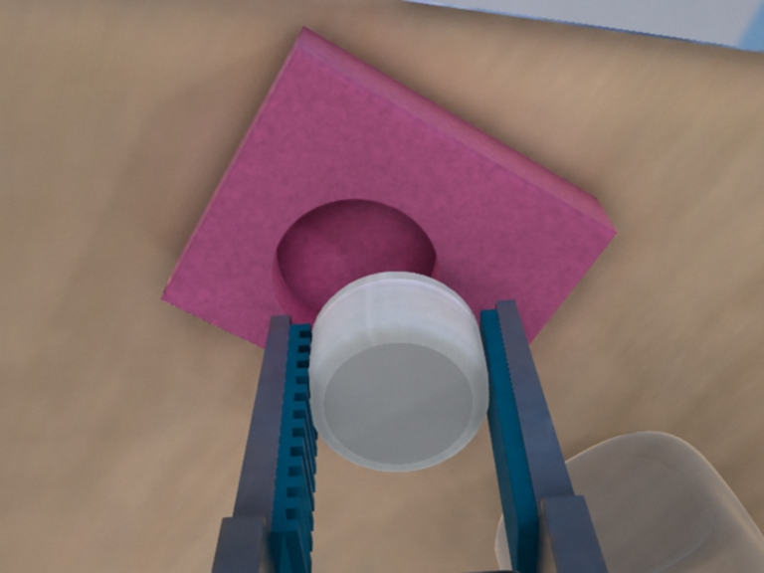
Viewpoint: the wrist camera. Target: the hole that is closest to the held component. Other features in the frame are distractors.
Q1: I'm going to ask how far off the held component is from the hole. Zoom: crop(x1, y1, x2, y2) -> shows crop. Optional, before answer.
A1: crop(190, 140, 610, 560)
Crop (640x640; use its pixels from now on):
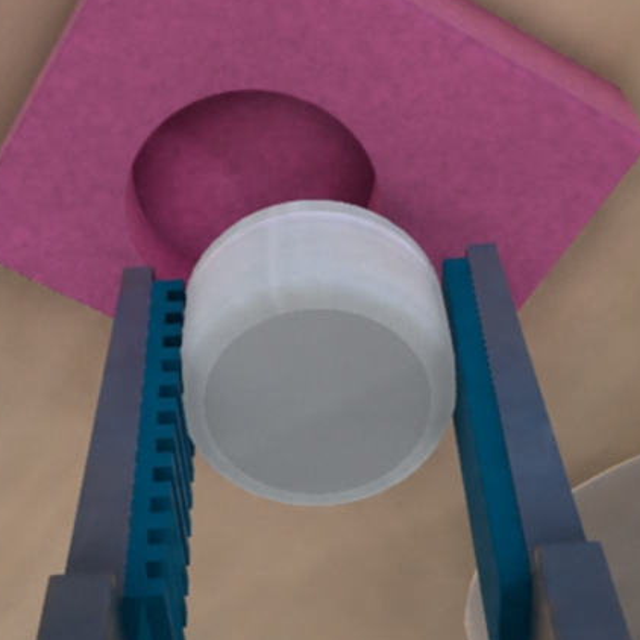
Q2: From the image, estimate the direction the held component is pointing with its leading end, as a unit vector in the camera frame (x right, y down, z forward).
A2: [-0.01, -0.48, 0.88]
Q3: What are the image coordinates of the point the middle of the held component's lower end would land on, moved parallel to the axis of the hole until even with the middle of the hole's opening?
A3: (309, 242)
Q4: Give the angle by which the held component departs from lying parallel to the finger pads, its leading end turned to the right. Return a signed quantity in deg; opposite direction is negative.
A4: 0
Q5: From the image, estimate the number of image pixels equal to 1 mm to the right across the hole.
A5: 7.3
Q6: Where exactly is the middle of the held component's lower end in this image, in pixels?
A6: (312, 303)
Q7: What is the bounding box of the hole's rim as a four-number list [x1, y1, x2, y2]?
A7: [124, 89, 379, 316]
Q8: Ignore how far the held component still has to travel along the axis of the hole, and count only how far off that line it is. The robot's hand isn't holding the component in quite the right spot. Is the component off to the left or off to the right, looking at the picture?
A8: It's off to the right.
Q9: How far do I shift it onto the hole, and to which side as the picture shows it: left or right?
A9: 7.8 mm to the left
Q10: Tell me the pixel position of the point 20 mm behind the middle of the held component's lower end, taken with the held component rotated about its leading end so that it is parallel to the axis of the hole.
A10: (317, 394)
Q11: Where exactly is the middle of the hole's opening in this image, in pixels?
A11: (252, 208)
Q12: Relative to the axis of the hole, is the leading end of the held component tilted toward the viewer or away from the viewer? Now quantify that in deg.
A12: toward, 1 deg
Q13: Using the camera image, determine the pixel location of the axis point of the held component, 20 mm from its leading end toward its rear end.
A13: (317, 395)
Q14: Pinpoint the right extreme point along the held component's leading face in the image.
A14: (435, 302)
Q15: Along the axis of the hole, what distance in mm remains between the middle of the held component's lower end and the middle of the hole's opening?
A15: 16.3 mm
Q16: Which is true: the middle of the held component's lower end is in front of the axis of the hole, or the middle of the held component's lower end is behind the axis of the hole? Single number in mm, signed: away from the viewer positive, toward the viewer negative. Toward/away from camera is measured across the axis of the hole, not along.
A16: 5.5
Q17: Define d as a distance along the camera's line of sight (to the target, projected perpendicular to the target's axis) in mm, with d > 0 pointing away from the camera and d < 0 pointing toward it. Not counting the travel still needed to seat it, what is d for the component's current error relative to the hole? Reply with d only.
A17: 5.5
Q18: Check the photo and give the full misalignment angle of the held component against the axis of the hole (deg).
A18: 1 deg
